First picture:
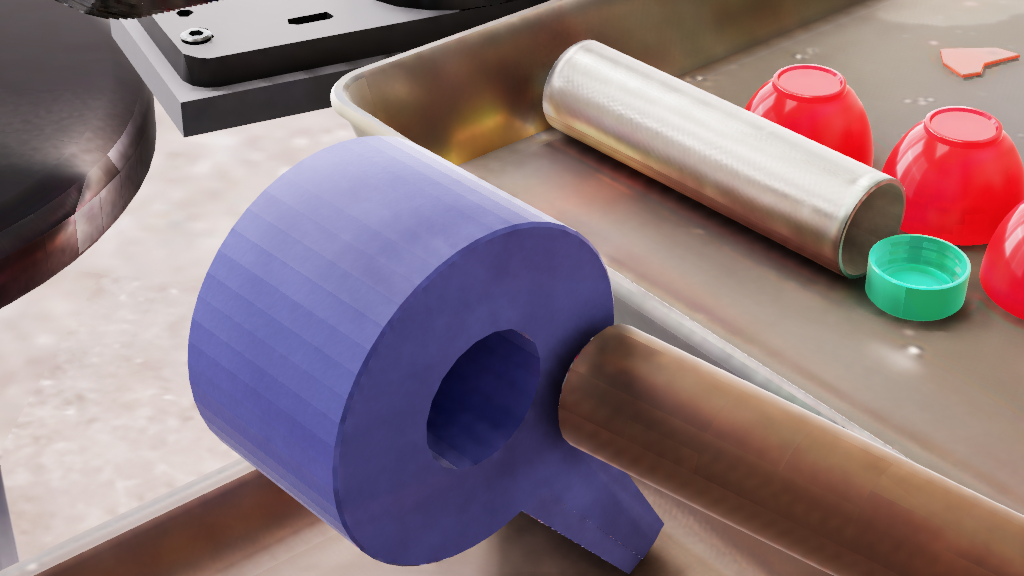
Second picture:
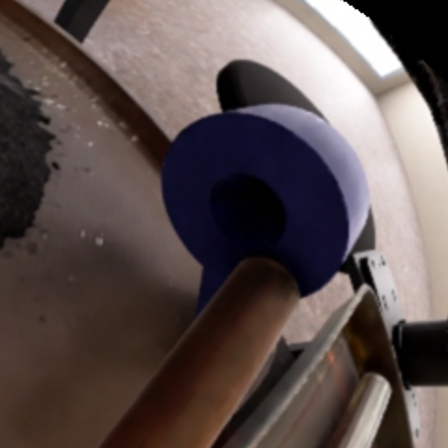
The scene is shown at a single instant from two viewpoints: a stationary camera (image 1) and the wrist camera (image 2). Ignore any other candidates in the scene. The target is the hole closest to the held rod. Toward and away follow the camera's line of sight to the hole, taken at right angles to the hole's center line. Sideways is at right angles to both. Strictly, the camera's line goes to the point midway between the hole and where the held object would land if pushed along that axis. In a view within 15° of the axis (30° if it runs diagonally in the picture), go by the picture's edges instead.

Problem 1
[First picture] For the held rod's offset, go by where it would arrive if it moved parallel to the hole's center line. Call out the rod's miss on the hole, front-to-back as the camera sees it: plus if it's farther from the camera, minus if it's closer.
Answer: +22 mm
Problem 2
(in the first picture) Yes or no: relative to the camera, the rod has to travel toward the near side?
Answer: Yes
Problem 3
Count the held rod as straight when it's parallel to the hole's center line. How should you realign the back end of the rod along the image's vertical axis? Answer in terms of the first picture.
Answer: Tilt it down
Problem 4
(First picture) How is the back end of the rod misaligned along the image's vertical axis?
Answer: Tilted up
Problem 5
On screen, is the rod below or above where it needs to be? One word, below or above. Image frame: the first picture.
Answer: above
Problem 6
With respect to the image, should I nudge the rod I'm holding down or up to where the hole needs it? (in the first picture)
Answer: down
